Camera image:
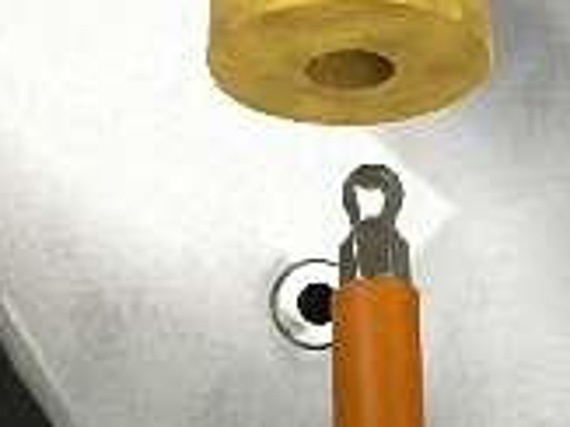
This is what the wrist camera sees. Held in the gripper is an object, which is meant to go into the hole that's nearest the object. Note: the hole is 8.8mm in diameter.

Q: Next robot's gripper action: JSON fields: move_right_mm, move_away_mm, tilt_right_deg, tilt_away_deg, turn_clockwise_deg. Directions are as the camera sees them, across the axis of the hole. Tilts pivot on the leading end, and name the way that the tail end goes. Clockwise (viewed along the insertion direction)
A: {"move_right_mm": -1.9, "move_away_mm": -0.4, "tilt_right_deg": 0, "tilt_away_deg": 5, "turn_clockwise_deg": 0}
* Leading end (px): [372, 171]
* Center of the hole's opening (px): [349, 70]
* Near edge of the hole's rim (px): [348, 49]
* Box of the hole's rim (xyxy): [304, 49, 394, 90]
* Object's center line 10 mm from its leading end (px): [374, 272]
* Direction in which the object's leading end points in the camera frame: [-0.03, -0.85, 0.53]
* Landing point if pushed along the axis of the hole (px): [369, 72]
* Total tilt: 4.9 deg
